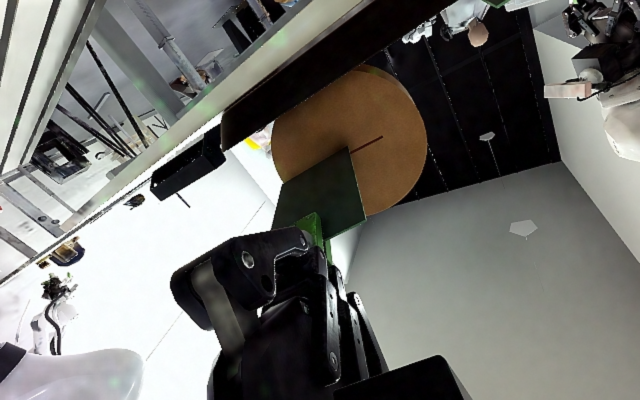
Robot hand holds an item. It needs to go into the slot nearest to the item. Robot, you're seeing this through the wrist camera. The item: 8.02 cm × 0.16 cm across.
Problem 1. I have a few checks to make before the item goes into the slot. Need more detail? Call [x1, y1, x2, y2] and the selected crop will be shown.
[220, 80, 420, 280]
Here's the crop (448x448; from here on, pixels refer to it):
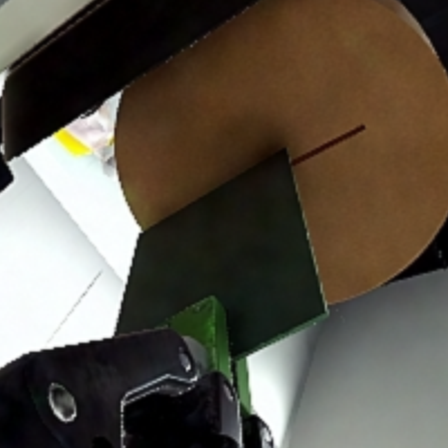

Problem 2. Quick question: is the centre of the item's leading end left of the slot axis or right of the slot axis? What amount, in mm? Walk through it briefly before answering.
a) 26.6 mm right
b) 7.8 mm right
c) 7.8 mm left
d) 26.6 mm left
Leading end at (209, 193), slot at (280, 169)
Gap along the axis ≈ 5.9 mm
Pushed straight in, it lands at (212, 187)
Its miss has a component of 58.8 px left
Scale that way ≈ 2.21 px/mm
Offset = 58.8 / 2.21 = 26.6 mm
So: d

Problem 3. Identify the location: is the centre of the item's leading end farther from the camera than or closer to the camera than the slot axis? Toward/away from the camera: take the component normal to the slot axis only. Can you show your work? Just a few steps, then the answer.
Leading end at (209, 193), slot at (280, 169)
Gap along the axis ≈ 5.9 mm
Pushed straight in, it lands at (212, 187)
Its miss has a component of 38.5 px farther from the camera
Scale that way ≈ 2.02 px/mm
Offset = 38.5 / 2.02 = 19.1 mm
So: farther

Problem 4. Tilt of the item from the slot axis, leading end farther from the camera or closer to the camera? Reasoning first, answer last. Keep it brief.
Leading end at (209, 193)
50 mm back along its center line: (207, 249)
If it were straight, that would be at (185, 249)
The difference has a component of 6.1 px closer to the camera
At about 2.18 px/mm, that's 6.1 / 2.18 = 2.8 mm
Its back end leans asin(2.8 / 50) = 3° that way, so its leading end points farther from the camera
So: farther

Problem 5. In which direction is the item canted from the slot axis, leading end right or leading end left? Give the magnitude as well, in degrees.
9 deg left
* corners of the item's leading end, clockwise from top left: (138, 233), (285, 146), (287, 149), (140, 236)
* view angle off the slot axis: 24 deg
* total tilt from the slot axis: 10 deg
